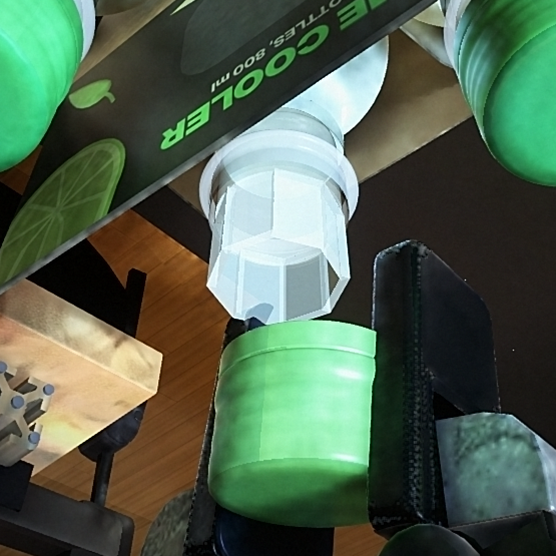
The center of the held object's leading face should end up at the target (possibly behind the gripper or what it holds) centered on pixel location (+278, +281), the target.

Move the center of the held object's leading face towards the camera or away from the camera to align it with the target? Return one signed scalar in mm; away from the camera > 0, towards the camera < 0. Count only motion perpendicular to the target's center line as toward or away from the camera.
-4.0
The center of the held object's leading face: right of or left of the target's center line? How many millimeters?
right, 5.1 mm
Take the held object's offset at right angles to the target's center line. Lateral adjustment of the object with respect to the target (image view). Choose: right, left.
Left
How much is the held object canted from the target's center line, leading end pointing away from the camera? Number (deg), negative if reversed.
-10
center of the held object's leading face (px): (316, 367)
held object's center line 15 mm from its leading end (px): (311, 480)
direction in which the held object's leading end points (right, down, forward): [0.02, -0.75, 0.66]
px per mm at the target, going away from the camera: 4.7
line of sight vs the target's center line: 47°
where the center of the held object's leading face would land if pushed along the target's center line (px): (313, 299)
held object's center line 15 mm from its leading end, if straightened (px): (320, 471)
